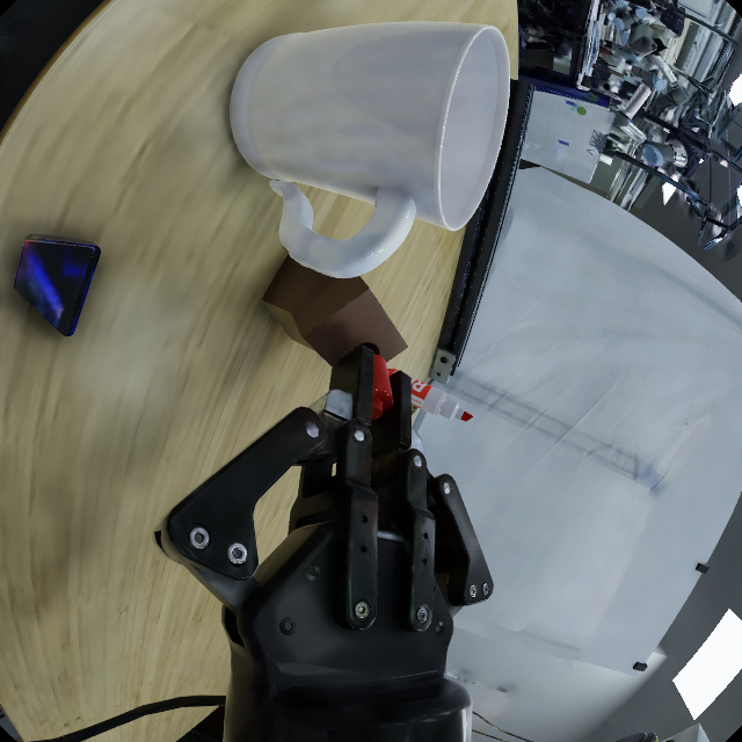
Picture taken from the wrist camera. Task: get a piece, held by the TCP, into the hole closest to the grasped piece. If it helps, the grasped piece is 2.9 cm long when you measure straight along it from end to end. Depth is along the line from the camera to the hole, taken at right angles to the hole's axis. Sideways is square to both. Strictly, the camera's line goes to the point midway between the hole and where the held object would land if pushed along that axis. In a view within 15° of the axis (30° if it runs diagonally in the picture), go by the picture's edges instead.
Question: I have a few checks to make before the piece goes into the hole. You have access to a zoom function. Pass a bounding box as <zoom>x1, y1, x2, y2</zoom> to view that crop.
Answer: <zoom>340, 310, 470, 440</zoom>
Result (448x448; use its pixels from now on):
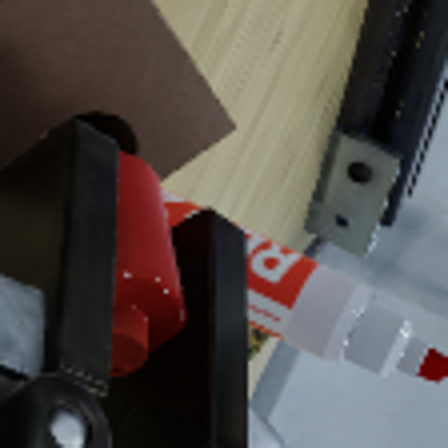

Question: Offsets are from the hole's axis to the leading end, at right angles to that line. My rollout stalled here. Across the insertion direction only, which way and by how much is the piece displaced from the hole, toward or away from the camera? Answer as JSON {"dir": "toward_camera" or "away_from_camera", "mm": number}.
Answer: {"dir": "toward_camera", "mm": 2.5}

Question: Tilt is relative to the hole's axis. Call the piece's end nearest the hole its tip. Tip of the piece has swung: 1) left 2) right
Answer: 2

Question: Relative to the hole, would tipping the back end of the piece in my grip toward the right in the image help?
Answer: Yes

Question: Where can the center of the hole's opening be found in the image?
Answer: [80, 163]

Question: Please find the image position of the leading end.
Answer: [104, 191]

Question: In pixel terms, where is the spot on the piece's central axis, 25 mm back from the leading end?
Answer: [111, 333]

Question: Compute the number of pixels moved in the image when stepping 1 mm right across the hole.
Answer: 7.1

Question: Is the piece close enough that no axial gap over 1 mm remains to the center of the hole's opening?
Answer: no

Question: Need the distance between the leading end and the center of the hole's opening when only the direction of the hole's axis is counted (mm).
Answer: 9.1 mm

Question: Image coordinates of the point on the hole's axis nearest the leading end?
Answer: [105, 204]

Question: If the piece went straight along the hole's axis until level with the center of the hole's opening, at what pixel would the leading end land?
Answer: [79, 150]
